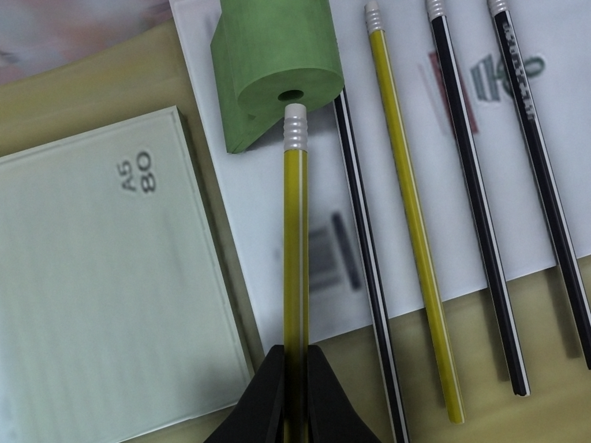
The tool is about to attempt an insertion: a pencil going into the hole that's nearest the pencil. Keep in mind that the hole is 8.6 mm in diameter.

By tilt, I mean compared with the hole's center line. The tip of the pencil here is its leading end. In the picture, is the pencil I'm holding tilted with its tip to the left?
No

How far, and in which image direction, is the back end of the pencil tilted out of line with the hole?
9° to the left

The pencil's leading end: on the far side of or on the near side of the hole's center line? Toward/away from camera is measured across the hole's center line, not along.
near side

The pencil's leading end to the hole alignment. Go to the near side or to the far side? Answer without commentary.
far side

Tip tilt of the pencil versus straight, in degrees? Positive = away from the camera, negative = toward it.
+4°

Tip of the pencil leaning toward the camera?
No

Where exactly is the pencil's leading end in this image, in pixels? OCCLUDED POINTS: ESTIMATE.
(295, 106)

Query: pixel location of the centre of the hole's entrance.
(290, 96)

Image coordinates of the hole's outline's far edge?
(291, 101)

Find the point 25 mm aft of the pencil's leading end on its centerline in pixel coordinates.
(295, 184)

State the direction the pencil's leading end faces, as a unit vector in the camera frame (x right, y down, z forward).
[0.00, -0.99, 0.17]

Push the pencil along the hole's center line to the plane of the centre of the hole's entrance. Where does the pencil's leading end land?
(292, 89)

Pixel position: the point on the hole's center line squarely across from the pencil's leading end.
(293, 112)

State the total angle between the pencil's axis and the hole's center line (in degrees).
10°
